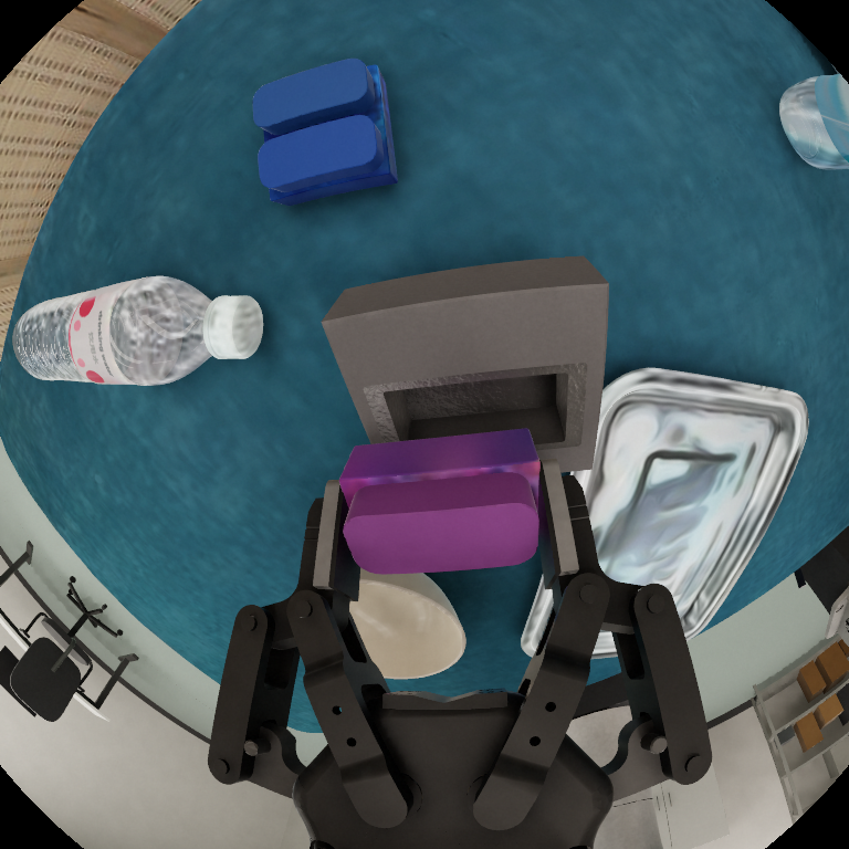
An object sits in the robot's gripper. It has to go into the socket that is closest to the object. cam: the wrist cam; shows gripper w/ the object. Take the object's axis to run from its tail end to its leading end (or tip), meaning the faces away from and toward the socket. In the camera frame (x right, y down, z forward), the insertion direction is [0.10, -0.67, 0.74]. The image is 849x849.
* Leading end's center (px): [444, 472]
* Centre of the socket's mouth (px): [479, 418]
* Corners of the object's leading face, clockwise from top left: [353, 444], [528, 426], [528, 496], [372, 510]
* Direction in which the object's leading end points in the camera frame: [0.05, -0.47, 0.88]
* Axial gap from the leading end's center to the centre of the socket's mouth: 13 mm
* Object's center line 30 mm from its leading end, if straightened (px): [438, 544]
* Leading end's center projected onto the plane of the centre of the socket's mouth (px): [446, 446]
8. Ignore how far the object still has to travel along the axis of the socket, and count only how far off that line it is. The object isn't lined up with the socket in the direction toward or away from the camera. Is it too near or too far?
Too far
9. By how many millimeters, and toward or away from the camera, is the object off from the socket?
15 mm away from the camera.
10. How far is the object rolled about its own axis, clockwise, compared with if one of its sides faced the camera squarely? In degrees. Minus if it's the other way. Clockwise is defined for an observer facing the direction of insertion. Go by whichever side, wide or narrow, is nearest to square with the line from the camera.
-7
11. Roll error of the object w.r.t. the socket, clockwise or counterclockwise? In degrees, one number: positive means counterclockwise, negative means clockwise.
-3
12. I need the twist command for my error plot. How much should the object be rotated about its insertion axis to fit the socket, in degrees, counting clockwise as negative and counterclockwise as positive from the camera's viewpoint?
3°
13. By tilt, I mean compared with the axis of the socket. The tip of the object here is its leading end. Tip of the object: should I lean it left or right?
Right.
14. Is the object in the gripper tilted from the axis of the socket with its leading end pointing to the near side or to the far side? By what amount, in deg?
Far side, 14°
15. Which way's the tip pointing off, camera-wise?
Away from the camera.
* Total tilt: 15°
